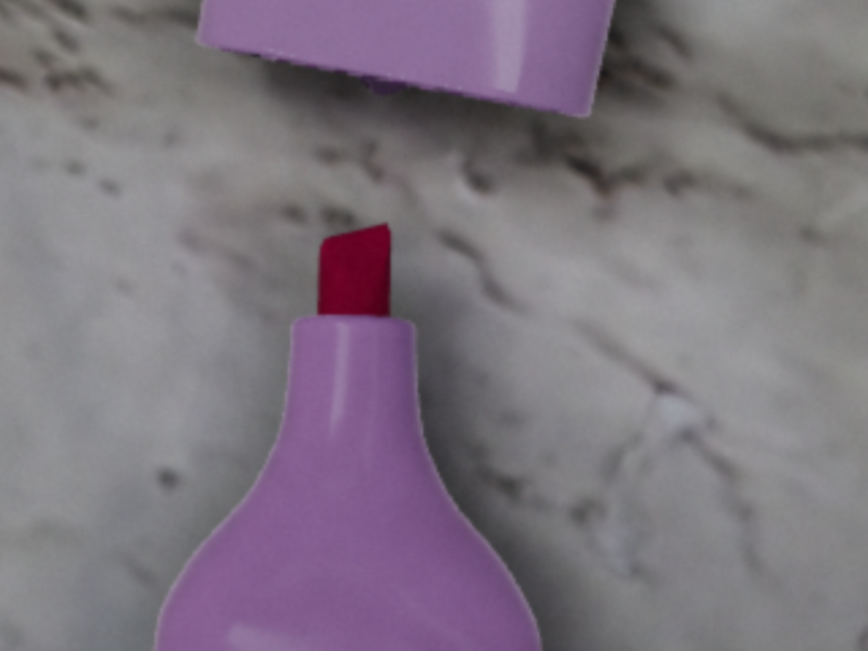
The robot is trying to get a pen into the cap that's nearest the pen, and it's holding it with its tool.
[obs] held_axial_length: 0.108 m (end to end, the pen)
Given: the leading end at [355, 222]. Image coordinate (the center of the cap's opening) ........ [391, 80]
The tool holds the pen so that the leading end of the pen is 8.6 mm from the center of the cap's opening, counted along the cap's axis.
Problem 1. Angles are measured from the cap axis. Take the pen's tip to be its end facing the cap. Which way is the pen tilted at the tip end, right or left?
Left

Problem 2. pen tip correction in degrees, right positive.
10

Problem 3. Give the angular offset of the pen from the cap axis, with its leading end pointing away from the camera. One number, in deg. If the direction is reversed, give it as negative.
12

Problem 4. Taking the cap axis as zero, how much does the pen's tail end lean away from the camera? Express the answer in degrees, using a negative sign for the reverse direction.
-12
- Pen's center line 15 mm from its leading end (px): [350, 482]
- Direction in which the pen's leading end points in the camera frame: [0.03, -0.98, 0.20]
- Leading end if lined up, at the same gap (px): [364, 221]
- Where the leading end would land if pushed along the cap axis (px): [383, 79]
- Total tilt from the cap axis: 16°
